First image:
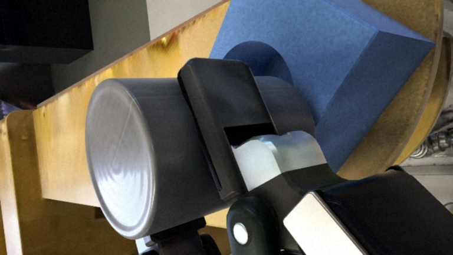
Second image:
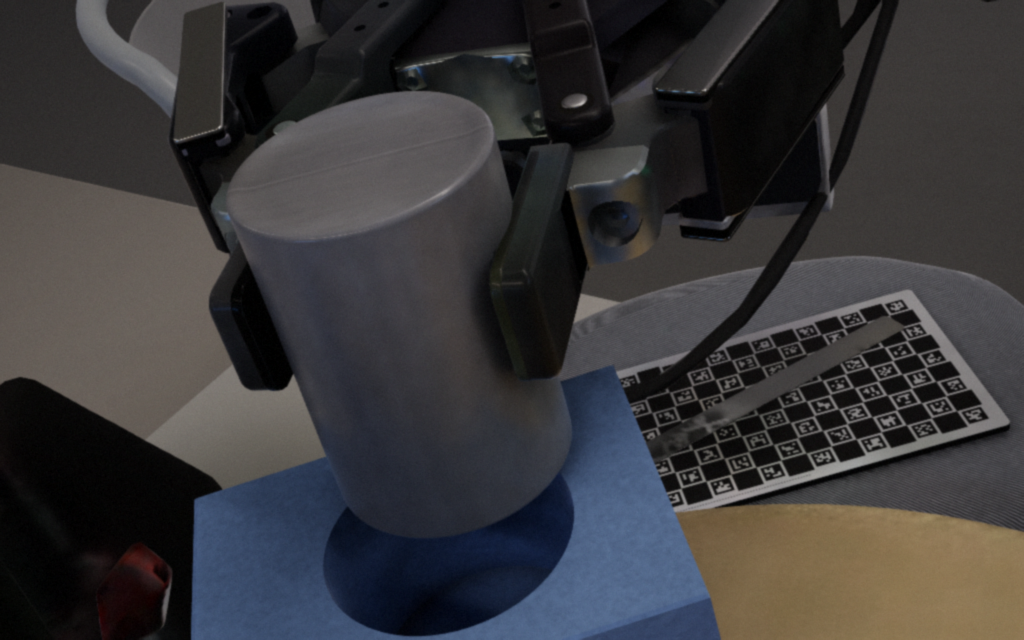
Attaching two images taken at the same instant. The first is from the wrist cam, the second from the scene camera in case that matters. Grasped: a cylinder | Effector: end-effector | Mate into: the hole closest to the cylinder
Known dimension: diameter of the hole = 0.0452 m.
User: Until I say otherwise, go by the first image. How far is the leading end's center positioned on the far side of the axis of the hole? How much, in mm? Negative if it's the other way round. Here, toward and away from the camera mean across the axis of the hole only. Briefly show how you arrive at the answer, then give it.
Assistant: The first image: leading end at (268, 132), hole at (249, 96)
The second image: leading end at (455, 452), hole at (447, 532)
Let g be the gap along the axis, d the offset away from the first image's camera, and s the offset downward in the first image
s ≈ 15.2 mm
In the first image it looks -6.8 mm out along the axis: 0.68 g + 0.73 d - 0.06 s = -6.8
In the second image it looks 12.8 mm out along the axis: 0.75 g - 0.54 d + 0.38 s = 12.8
Solving: g = 2.1 mm, d = -10.0 mm
Answer: -10.0
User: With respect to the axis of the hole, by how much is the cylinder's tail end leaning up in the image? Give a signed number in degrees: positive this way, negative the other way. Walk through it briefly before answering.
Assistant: Leading end at (268, 132)
50 mm back along its center line: (154, 152)
If it were straight, that would be at (156, 150)
The difference has a component of 2.1 px down in the image
At about 3.45 px/mm, that's 2.1 / 3.45 = 0.6 mm
Its tail end leans asin(0.6 / 50) = 1° that way, so its leading end points up in the image
Answer: -1
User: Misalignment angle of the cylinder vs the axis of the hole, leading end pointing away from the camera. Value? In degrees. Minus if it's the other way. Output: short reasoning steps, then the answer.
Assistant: Leading end at (268, 132)
50 mm back along its center line: (154, 152)
If it were straight, that would be at (156, 150)
The difference has a component of 1.9 px farther from the camera
At about 1.81 px/mm, that's 1.9 / 1.81 = 1.0 mm
Its tail end leans asin(1.0 / 50) = 1° that way, so its leading end points closer to the camera
Answer: -1
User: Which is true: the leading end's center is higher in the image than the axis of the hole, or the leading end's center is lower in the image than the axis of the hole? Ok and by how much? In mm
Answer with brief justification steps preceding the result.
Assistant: Leading end at (268, 132), hole at (249, 96)
Gap along the axis ≈ 2.0 mm
Pushed straight in, it lands at (271, 132)
Its miss has a component of 37.9 px down in the image
Scale that way ≈ 2.5 px/mm
Offset = 37.9 / 2.5 = 15.2 mm
Answer: Lower, 15.2 mm
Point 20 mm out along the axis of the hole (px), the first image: (212, 97)
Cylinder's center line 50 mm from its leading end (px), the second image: (377, 222)
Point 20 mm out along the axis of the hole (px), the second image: (413, 446)
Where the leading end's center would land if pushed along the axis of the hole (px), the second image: (458, 460)
